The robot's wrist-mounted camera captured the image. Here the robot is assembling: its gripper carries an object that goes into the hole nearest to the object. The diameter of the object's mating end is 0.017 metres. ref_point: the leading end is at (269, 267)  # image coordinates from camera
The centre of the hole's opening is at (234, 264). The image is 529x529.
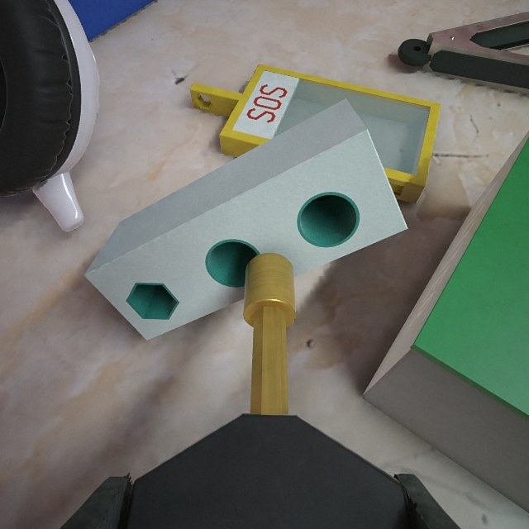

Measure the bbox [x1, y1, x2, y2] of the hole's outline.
[208, 241, 260, 285]
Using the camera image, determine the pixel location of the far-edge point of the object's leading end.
(267, 282)
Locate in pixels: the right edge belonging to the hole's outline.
(260, 266)
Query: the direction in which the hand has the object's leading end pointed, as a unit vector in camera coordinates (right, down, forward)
[0.01, -0.72, 0.70]
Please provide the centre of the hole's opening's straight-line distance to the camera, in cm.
14.7 cm
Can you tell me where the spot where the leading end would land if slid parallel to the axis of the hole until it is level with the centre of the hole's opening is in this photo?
(269, 263)
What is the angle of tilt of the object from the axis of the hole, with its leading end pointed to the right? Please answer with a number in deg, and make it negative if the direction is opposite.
-1
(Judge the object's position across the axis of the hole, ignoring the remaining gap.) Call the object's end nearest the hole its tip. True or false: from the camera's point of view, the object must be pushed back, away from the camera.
True
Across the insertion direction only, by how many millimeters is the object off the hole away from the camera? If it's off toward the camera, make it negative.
-1 mm
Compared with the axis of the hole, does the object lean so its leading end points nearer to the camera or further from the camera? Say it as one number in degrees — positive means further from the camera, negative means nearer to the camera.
-12
